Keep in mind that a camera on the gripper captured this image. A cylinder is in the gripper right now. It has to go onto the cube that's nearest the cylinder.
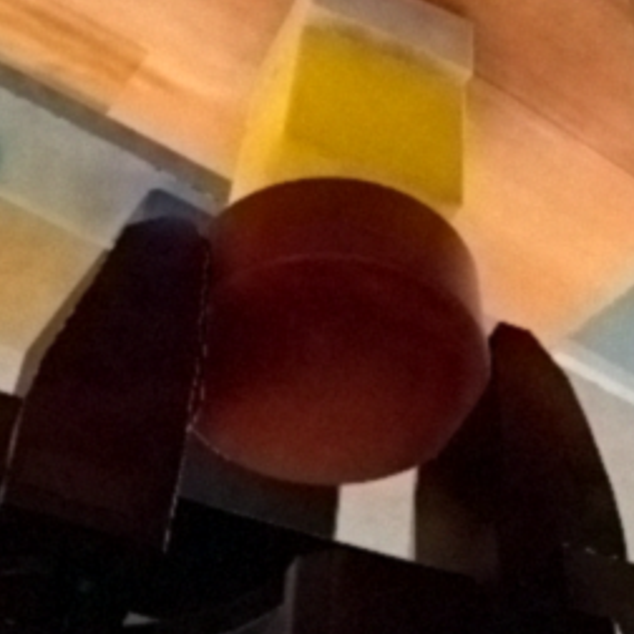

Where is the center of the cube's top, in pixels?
x=335, y=235

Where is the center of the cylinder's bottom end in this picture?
x=330, y=297

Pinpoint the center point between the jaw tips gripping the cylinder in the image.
x=329, y=318

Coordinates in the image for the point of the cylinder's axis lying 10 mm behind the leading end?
x=328, y=347

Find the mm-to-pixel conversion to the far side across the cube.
4.7

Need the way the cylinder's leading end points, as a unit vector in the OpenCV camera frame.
[0.04, -0.65, 0.76]

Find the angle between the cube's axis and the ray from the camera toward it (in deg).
46°

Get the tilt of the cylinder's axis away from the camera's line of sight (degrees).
40°

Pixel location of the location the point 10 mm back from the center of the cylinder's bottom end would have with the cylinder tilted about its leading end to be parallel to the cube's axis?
x=322, y=354

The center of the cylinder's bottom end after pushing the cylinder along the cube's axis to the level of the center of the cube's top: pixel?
x=340, y=213

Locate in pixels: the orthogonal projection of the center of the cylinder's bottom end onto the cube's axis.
x=325, y=319

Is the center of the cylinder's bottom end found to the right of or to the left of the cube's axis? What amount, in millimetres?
0 mm

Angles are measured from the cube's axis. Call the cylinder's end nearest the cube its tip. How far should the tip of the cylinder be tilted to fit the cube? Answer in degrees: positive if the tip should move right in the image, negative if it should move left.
+3°

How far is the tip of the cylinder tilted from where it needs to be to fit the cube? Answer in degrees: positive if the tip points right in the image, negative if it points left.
-3°

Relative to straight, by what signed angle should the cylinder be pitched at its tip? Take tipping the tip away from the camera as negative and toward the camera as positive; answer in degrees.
+8°

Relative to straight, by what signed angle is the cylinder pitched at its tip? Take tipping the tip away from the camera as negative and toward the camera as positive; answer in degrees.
-8°

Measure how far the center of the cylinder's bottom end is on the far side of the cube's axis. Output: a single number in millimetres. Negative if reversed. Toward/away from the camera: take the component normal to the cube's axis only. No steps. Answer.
-5

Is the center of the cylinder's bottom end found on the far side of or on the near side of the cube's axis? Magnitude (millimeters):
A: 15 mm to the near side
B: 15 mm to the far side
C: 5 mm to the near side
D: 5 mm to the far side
C
